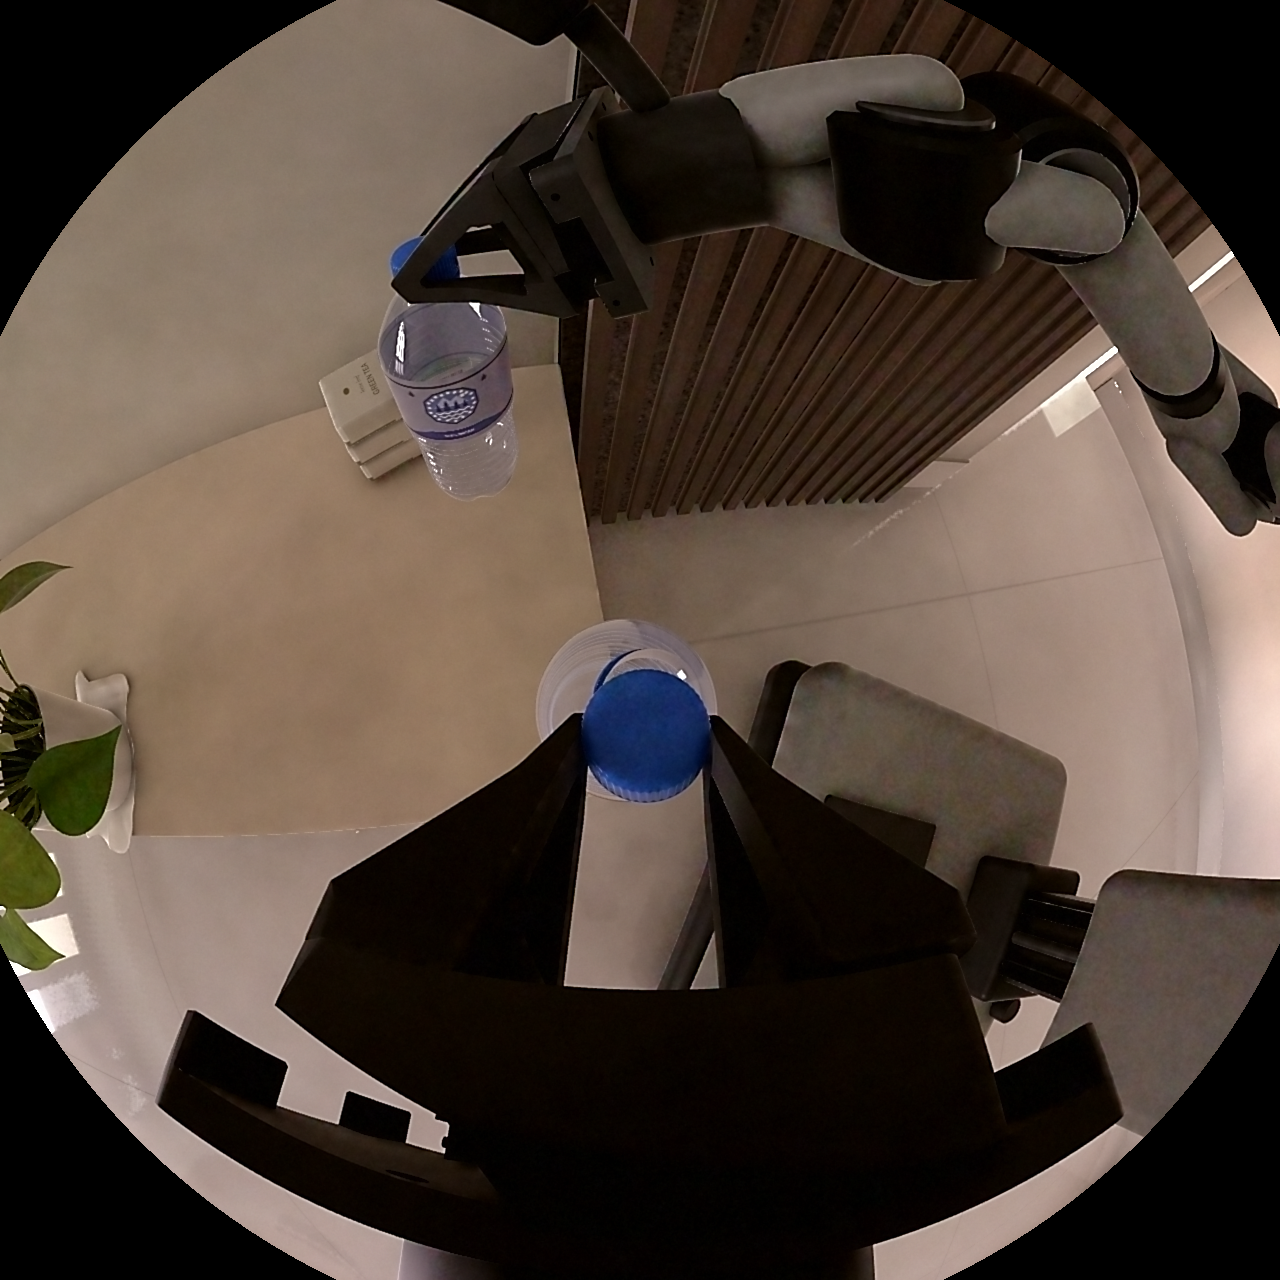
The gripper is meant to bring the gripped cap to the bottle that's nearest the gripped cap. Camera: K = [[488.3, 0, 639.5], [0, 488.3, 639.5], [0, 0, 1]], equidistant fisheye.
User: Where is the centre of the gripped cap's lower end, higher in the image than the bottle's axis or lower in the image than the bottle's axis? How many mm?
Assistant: 11.5 mm lower
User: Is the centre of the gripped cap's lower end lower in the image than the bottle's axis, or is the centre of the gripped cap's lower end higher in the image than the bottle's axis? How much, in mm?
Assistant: 11.5 mm lower
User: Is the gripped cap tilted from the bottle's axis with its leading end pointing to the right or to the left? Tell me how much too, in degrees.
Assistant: 8° right
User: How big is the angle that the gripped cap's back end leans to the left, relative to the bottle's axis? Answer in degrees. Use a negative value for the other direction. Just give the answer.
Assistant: +8
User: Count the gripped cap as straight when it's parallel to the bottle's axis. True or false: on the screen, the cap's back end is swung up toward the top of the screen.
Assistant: True
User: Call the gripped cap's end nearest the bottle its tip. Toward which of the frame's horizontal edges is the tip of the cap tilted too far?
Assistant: Toward the bottom edge
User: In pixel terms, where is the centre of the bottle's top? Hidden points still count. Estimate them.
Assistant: (652, 697)
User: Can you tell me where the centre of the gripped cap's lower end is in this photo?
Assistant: (645, 742)
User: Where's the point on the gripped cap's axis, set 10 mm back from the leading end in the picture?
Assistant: (645, 730)
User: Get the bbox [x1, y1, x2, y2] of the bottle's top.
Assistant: [603, 649, 700, 746]
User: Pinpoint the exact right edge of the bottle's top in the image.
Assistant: (701, 697)
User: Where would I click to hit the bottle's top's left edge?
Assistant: (602, 696)
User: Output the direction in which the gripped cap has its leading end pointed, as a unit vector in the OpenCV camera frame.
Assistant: [0.01, 0.46, 0.89]
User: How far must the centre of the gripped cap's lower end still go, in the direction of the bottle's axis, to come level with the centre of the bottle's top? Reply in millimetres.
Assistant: Hard to tell when looking along the axis: about 5 to 18 mm. A side view would help.
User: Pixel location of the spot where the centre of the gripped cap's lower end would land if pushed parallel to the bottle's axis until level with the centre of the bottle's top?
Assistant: (641, 742)
